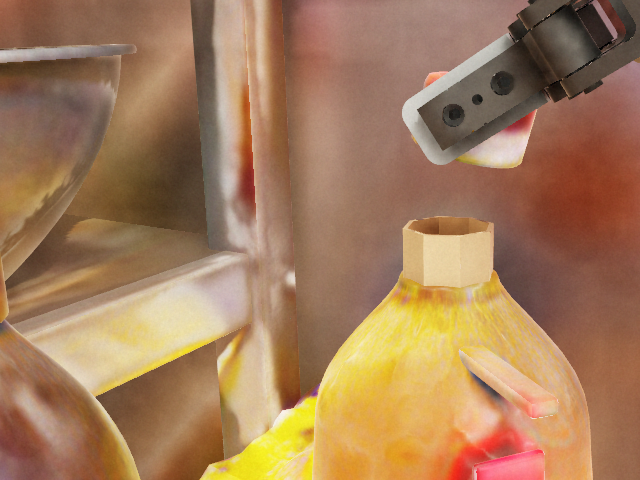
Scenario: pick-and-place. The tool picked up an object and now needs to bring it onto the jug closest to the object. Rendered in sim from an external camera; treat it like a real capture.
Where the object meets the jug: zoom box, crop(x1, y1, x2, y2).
crop(390, 100, 620, 330)
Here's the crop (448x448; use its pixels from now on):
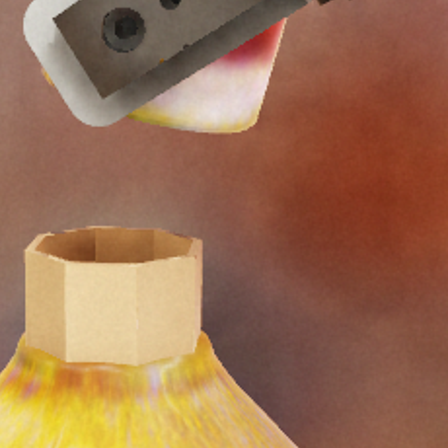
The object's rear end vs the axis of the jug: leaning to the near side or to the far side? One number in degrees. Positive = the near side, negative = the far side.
3
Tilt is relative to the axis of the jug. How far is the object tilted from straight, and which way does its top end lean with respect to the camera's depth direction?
3 degrees, top end toward the camera
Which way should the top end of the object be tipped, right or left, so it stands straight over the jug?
It should be tipped left.
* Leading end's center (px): (146, 100)
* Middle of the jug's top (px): (114, 244)
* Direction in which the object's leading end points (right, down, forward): [-0.20, 0.92, 0.34]
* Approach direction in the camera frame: [0.04, 0.97, 0.25]
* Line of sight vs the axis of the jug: 76°
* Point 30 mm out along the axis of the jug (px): (114, 67)
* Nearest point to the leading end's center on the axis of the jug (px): (114, 100)
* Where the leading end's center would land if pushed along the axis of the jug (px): (145, 245)
